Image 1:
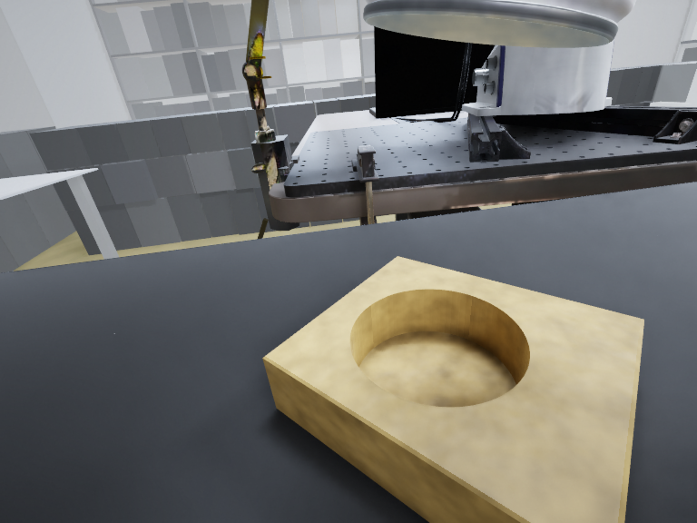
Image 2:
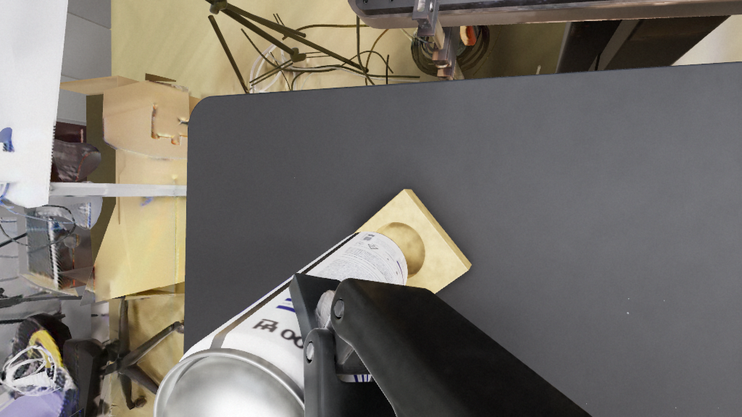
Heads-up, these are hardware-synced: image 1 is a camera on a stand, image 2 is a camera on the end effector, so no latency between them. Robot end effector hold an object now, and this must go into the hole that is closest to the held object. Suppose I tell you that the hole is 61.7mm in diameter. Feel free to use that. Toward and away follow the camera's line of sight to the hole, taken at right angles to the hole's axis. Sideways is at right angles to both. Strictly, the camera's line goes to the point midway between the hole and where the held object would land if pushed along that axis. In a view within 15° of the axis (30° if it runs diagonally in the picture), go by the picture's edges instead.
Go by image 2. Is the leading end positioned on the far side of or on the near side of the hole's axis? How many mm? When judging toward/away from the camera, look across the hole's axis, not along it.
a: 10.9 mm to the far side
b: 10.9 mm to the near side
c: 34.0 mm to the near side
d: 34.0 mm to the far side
b
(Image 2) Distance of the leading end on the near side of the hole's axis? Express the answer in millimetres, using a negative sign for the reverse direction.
10.9
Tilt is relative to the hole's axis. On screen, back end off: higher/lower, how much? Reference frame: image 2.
Lower, 9°
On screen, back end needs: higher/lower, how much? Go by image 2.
Higher, 9°
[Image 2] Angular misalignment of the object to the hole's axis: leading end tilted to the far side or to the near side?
far side
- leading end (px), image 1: (477, 34)
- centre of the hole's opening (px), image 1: (434, 335)
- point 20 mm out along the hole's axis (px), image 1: (435, 288)
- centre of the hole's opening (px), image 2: (396, 251)
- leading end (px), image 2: (370, 267)
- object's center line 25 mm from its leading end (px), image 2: (362, 278)
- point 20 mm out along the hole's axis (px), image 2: (389, 254)
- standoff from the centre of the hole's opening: 91.4 mm
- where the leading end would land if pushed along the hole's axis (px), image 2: (406, 248)
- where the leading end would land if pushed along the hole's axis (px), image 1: (457, 323)
